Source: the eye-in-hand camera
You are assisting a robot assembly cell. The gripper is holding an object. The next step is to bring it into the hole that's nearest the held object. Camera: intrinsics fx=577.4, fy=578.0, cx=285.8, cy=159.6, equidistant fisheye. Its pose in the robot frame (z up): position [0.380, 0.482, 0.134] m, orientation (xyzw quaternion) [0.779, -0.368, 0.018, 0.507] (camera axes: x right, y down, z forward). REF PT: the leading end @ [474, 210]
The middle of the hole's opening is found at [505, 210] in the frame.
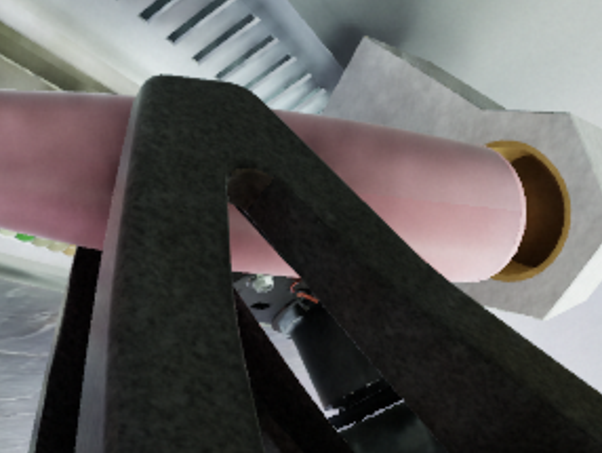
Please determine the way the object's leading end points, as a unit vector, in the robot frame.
[0.37, -0.92, 0.12]
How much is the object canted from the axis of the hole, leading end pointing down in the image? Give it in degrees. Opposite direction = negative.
+0.6
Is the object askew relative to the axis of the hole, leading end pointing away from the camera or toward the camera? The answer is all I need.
Toward
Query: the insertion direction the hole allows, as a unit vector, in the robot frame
[0.23, -0.97, 0.00]
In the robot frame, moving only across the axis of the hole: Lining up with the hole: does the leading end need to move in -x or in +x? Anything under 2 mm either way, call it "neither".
neither
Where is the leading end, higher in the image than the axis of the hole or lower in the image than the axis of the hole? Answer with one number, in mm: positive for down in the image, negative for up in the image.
0
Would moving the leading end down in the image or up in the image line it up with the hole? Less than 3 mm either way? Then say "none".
none
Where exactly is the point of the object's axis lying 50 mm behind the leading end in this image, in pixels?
[266, 203]
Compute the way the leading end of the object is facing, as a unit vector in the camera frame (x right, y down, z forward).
[0.83, 0.08, 0.56]
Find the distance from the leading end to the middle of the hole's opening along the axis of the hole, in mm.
16 mm
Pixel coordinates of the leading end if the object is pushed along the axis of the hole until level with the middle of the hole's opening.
[505, 210]
